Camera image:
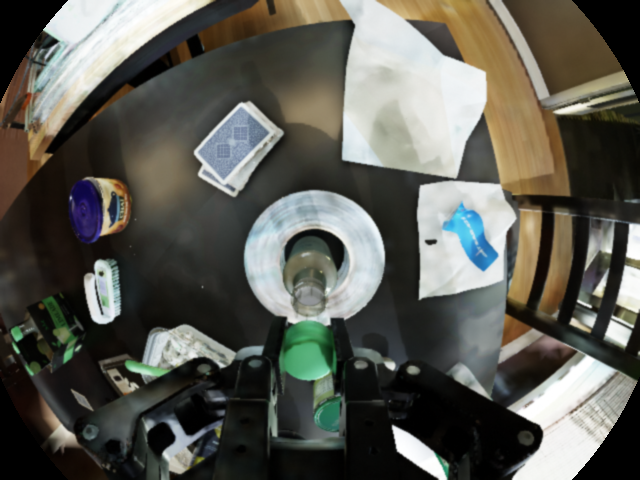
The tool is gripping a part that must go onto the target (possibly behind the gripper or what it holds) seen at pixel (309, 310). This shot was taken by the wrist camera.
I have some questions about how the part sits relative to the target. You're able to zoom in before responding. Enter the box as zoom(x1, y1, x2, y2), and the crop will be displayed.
zoom(260, 270, 370, 380)
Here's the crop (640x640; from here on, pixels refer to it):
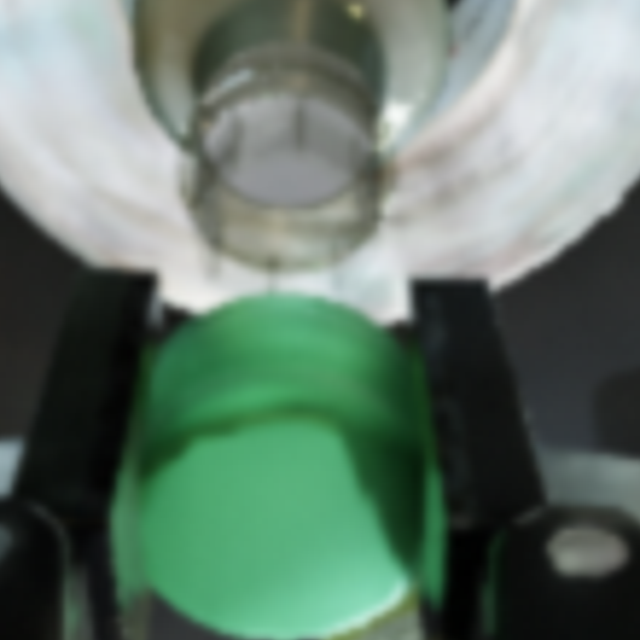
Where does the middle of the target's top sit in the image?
(285, 236)
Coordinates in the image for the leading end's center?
(282, 409)
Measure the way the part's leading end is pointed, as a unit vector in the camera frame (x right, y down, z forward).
[-0.04, -0.17, 0.98]
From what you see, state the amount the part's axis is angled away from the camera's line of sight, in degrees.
34
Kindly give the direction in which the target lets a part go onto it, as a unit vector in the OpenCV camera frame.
[-0.03, -0.16, 0.99]
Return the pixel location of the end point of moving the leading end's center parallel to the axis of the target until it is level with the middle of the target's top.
(285, 285)
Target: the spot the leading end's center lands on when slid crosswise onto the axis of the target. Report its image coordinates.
(281, 355)
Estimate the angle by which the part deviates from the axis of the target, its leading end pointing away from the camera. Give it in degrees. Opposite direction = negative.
-1
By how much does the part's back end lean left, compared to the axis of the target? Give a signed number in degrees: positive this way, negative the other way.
-1
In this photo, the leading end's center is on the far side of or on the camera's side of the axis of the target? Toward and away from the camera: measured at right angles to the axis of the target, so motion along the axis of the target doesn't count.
Far side
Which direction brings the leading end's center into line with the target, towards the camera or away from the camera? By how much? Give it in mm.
5.8 mm towards
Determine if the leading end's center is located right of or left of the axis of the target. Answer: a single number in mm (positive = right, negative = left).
0.2
